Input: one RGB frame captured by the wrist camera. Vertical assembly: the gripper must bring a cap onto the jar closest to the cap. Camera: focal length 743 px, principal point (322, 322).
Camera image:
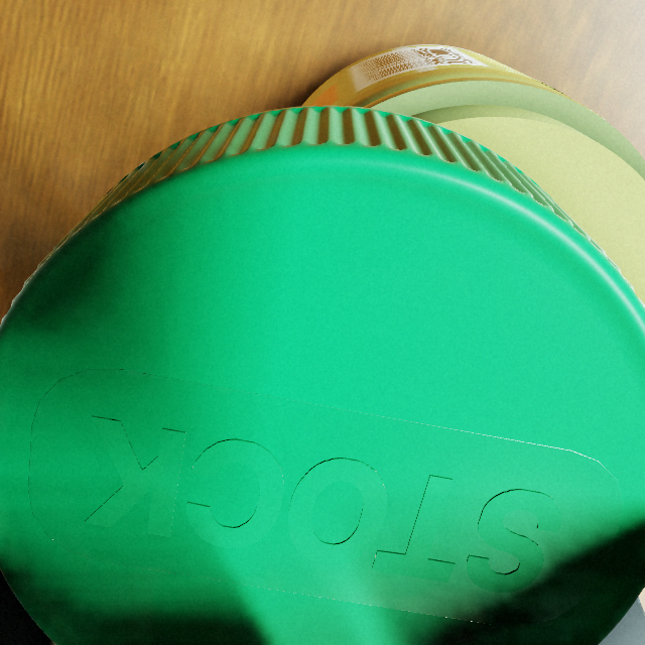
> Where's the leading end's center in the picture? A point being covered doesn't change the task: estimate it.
(326, 402)
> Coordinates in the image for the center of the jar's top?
(474, 330)
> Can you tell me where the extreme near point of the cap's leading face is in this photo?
(244, 115)
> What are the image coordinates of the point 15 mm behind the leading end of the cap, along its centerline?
(326, 477)
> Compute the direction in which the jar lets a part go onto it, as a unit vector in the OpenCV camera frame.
[0.00, -0.42, 0.91]
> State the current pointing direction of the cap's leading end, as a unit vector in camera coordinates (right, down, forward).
[0.00, -0.39, 0.92]
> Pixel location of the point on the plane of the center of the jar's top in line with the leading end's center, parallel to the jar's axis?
(324, 327)
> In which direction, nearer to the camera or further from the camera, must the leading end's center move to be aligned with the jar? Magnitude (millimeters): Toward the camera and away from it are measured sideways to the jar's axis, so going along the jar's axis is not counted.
Further, 6 mm
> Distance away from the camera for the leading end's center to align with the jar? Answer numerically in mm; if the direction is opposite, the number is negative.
6
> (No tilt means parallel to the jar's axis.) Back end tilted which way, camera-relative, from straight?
Toward the camera.
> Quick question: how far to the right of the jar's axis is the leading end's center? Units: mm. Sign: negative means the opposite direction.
-20
